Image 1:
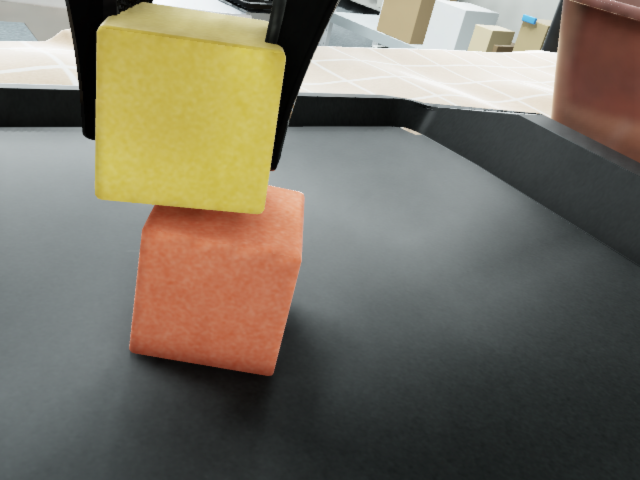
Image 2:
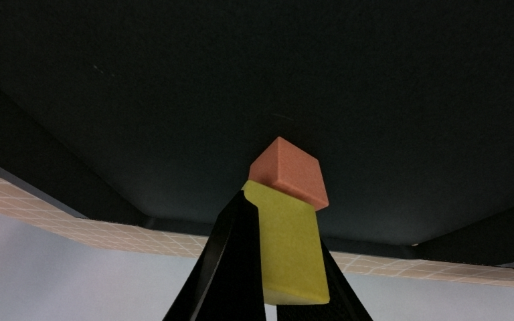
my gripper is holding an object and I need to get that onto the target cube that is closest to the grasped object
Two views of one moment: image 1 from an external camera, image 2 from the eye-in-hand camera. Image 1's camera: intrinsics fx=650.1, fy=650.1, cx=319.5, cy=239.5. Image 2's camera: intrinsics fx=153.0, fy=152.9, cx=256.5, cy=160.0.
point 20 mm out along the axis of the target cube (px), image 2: [284, 245]
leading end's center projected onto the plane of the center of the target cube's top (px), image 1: [182, 197]
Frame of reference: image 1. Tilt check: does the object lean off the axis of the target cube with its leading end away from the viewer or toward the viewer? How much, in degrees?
2 deg toward
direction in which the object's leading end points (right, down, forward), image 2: [0.13, -0.66, 0.74]
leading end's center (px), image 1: [184, 177]
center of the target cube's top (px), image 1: [232, 206]
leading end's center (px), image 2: [265, 208]
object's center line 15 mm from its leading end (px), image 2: [262, 238]
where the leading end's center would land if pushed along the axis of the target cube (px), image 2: [266, 199]
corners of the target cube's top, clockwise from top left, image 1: [173, 163], [305, 190], [302, 256], [140, 226]
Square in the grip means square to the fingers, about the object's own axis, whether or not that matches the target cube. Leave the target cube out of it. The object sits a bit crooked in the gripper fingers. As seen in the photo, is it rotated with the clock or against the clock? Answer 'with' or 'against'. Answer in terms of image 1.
against
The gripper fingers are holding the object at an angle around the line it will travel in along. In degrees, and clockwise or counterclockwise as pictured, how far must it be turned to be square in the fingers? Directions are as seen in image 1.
9 degrees, clockwise
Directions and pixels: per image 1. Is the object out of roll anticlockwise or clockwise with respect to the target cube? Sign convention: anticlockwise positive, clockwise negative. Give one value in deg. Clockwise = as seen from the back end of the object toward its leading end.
+8
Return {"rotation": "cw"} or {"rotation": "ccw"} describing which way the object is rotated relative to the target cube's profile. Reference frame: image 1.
{"rotation": "ccw"}
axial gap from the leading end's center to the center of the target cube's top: 5.1 mm
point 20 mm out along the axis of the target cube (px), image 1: [245, 126]
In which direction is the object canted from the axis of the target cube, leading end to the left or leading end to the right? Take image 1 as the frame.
right
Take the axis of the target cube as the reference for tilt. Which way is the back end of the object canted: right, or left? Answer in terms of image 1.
It's canted left.
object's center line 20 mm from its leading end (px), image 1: [191, 91]
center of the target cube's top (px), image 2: [283, 206]
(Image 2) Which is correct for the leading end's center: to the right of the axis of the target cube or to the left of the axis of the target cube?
left
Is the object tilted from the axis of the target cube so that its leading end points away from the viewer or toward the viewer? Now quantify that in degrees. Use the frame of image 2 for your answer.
3 deg away
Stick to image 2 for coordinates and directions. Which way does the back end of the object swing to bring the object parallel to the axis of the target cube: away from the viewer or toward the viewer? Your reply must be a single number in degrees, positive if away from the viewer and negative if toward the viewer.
+3
